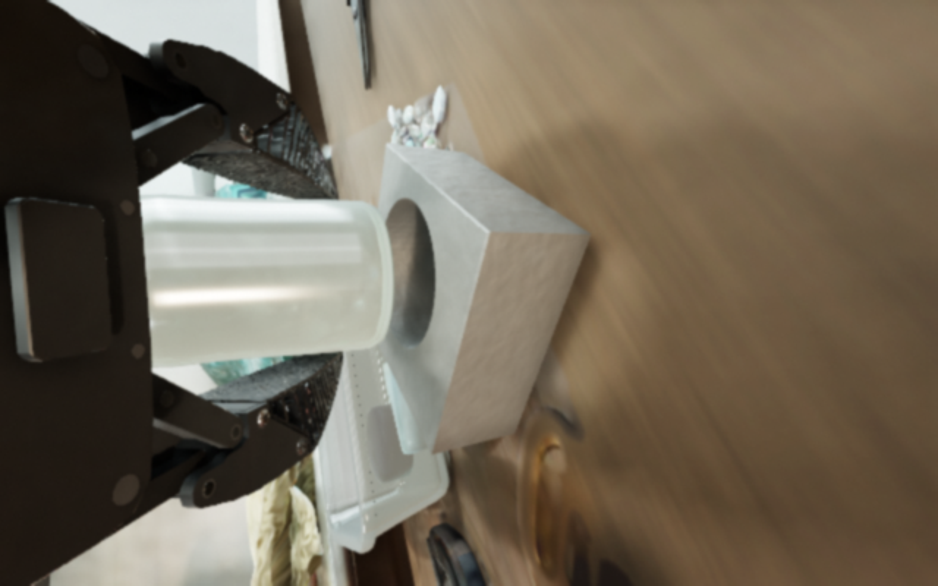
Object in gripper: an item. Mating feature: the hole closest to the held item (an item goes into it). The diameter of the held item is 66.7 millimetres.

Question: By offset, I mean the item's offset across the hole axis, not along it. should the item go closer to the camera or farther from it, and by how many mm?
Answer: closer to the camera, 10.2 mm

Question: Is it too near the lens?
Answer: No

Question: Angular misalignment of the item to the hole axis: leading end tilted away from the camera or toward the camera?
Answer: Toward

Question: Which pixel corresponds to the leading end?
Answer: (377, 275)

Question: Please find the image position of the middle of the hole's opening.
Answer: (403, 274)

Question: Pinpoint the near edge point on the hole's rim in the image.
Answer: (435, 272)

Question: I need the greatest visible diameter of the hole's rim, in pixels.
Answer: 150 px

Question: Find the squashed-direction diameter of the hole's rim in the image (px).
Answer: 55 px

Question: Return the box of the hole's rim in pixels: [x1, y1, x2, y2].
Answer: [379, 198, 435, 348]

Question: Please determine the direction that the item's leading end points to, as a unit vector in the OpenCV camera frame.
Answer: [0.90, -0.05, 0.43]

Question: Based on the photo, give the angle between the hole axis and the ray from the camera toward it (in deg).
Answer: 69°

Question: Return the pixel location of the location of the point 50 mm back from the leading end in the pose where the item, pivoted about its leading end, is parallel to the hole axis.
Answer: (258, 279)
